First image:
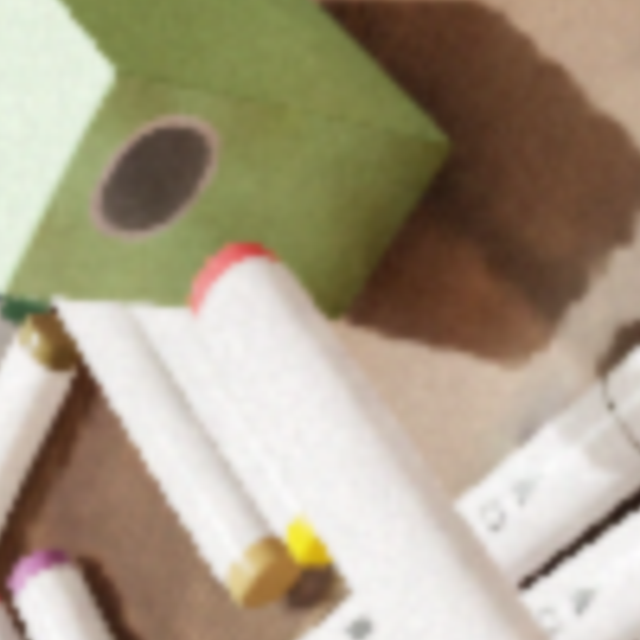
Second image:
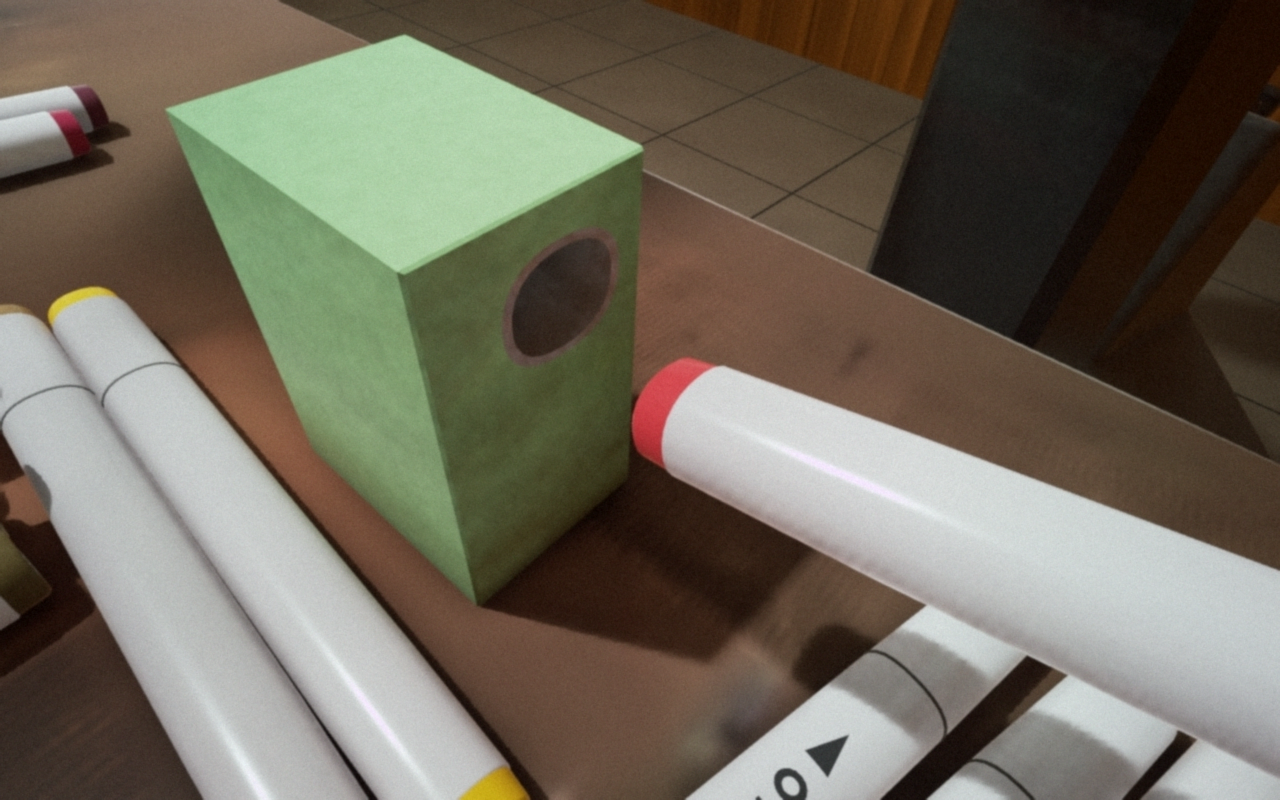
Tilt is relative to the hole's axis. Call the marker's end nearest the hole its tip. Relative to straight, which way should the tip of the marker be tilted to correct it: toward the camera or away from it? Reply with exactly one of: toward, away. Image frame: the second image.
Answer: toward
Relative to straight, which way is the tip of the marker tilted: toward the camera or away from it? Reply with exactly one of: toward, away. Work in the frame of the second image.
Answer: away
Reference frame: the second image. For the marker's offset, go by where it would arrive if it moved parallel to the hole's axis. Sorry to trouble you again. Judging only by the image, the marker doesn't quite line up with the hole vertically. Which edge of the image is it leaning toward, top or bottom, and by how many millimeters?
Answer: Bottom, 4.8 mm
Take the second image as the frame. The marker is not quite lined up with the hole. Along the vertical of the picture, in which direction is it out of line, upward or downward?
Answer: Downward
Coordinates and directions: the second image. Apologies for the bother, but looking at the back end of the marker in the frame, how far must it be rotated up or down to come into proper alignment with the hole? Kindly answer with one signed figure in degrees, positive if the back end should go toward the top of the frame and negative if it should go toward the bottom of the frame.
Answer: -8.9°
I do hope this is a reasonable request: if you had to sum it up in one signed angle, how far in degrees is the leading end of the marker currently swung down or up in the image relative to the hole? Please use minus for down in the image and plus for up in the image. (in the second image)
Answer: -8.9°
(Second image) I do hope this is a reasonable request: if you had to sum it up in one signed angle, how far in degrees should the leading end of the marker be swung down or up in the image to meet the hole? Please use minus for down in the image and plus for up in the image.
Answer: +8.9°
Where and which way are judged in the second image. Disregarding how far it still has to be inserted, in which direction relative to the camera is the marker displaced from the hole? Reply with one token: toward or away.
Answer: away
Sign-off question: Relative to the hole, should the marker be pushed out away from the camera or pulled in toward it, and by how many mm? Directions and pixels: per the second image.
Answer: In toward the camera, 1.3 mm
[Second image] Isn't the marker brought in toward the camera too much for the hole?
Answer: No
